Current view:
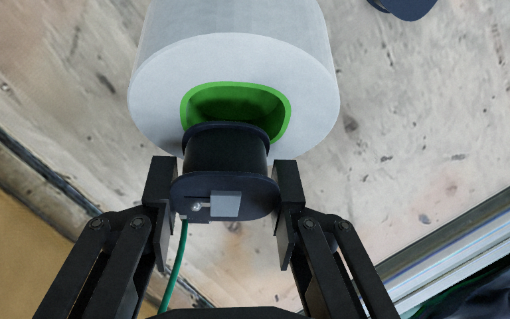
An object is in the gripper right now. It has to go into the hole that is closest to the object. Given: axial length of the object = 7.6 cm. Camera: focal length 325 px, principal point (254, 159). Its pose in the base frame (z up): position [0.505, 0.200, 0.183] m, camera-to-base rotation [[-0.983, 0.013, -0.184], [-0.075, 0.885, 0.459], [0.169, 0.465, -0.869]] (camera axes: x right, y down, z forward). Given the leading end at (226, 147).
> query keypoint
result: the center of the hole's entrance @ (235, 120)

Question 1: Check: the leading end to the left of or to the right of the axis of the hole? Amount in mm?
3.0 mm left
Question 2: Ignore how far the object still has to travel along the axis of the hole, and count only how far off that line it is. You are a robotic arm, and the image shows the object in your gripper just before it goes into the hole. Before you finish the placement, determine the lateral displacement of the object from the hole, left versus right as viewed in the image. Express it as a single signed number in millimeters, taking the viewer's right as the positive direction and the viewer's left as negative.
-3.0 mm
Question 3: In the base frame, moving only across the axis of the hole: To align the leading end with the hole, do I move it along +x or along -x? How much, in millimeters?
2.1 mm -x
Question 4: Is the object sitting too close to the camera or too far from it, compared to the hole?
Too far
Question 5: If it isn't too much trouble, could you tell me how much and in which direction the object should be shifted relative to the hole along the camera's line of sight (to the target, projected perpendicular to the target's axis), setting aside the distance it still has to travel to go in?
12.3 mm toward the camera
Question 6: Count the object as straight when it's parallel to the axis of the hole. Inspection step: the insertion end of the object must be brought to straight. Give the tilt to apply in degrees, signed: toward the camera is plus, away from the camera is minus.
2°
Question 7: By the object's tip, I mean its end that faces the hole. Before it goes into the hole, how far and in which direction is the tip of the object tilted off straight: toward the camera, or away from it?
2° away from the camera
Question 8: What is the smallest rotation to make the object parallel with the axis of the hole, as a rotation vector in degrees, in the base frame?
[-2, 0, 0]
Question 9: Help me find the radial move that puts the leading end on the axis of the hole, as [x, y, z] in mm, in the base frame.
[-2.1, -10.5, 6.8]
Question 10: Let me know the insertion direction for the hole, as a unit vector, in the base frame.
[-0.09, -0.53, -0.84]
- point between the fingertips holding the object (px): (224, 178)
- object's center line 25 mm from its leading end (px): (224, 211)
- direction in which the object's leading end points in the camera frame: [-0.03, -0.85, 0.53]
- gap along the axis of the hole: 3.1 mm
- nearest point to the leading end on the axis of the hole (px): (235, 127)
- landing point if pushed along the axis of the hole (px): (226, 140)
